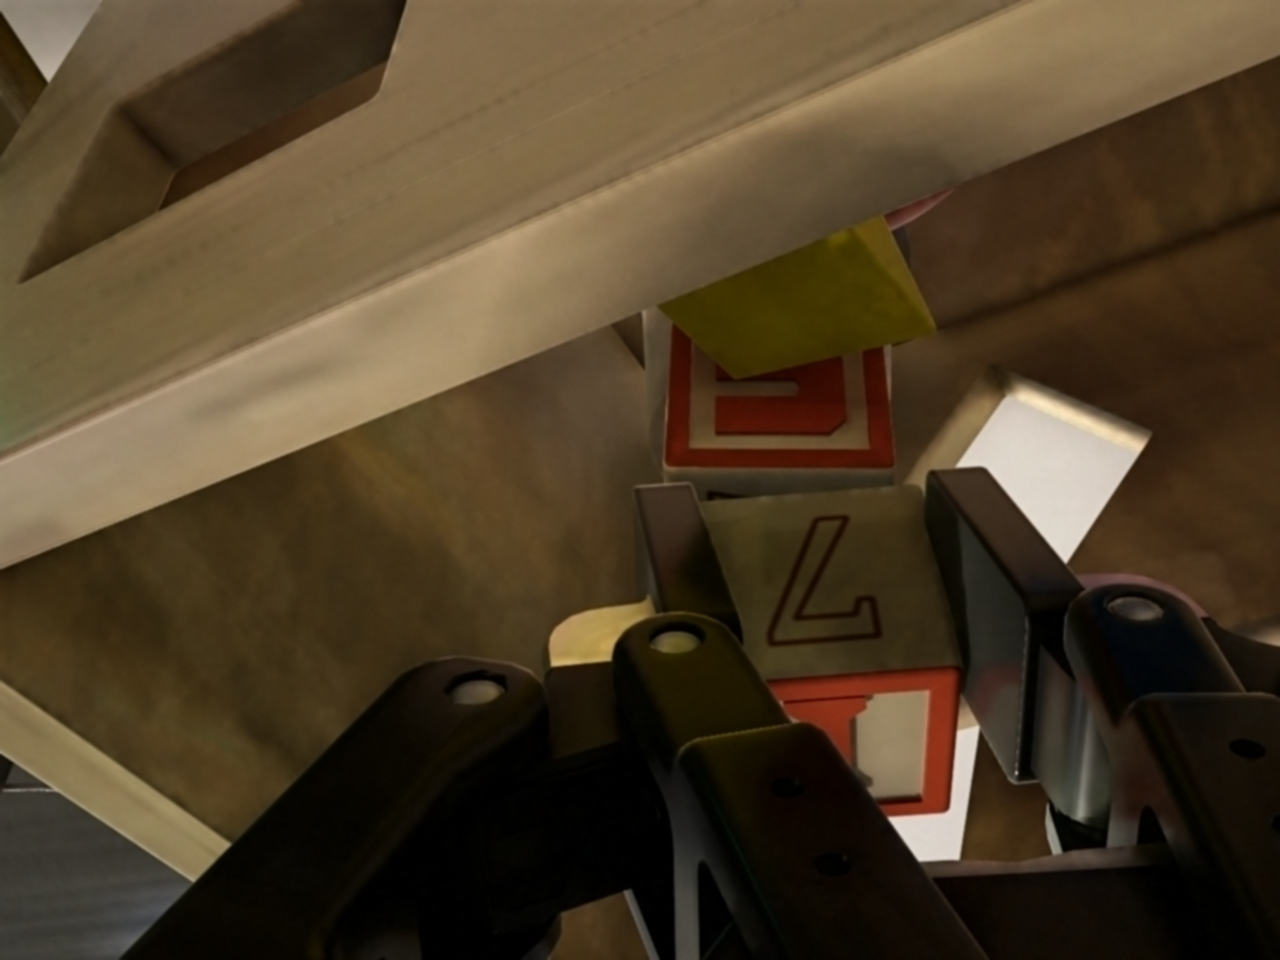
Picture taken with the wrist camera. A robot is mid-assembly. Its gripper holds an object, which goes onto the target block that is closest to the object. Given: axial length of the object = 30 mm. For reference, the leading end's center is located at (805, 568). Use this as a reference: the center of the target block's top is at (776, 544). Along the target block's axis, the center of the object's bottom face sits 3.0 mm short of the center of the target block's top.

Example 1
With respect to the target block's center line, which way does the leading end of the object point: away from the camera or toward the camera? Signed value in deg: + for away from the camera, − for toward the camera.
1.4
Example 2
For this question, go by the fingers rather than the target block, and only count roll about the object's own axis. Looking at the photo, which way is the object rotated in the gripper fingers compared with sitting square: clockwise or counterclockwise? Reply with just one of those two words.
counterclockwise
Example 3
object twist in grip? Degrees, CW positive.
-5.8°
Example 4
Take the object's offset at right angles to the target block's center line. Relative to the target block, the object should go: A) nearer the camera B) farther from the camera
A
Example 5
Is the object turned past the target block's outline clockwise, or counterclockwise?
counterclockwise
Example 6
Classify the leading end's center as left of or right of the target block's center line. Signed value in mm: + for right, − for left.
3.8
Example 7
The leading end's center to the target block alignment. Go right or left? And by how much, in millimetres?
3.8 mm left
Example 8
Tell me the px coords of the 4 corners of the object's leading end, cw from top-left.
(685, 498), (922, 479), (914, 631), (701, 648)
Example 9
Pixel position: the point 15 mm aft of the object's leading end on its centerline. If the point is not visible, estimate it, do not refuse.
(817, 656)
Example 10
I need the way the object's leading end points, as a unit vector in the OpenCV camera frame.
[-0.02, -0.69, 0.72]
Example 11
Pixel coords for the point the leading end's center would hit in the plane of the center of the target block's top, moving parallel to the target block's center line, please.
(804, 551)
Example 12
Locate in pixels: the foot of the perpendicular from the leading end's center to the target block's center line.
(777, 561)
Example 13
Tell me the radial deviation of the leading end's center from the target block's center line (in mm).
4.1
